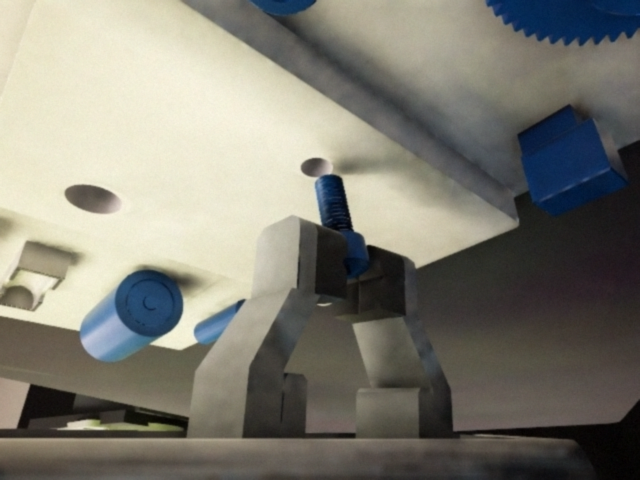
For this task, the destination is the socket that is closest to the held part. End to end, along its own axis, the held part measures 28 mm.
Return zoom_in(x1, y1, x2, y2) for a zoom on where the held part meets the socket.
zoom_in(270, 120, 410, 260)
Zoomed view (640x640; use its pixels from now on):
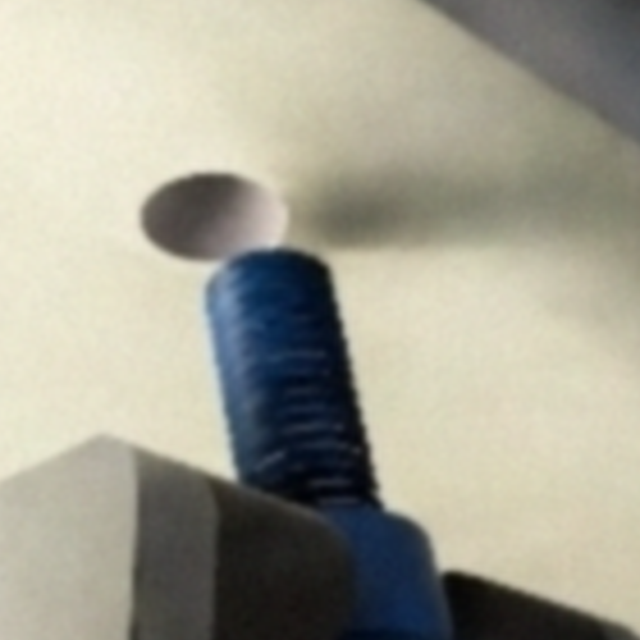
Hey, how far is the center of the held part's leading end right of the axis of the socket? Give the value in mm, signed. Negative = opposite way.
3.3
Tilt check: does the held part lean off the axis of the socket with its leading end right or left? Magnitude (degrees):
left, 8°
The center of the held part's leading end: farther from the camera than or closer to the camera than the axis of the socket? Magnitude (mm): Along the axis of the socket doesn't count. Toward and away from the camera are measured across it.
closer, 0.4 mm
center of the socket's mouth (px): (213, 220)
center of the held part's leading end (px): (267, 283)
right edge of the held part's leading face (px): (332, 275)
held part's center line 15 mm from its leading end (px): (307, 488)
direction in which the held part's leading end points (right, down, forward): [-0.15, -0.85, 0.50]
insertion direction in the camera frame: [0.00, -0.88, 0.48]
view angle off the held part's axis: 53°
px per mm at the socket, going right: 15.9
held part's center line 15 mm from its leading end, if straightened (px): (270, 493)
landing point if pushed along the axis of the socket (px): (266, 216)
